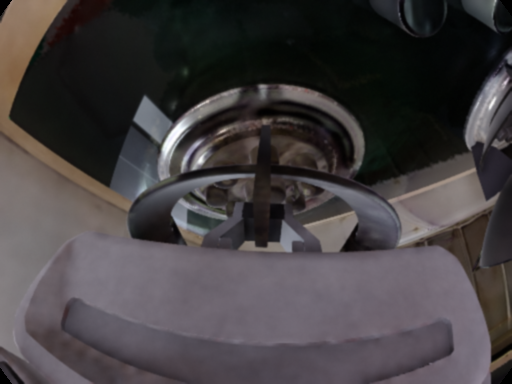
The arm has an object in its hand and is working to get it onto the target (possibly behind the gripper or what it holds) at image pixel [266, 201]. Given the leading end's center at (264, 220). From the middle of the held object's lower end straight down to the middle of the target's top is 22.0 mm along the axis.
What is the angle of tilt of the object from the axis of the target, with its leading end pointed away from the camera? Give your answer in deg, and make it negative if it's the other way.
+9
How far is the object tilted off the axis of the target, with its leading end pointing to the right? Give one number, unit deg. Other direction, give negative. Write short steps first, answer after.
Leading end at (264, 220)
30 mm back along its center line: (263, 248)
If it were straight, that would be at (267, 249)
The difference has a component of 4.4 px to the left
At about 1.07 px/mm, that's 4.4 / 1.07 = 4.1 mm
Its back end leans asin(4.1 / 30) = 8° that way, so its leading end points to the right
Final answer: +8
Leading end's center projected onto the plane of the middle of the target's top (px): (262, 201)
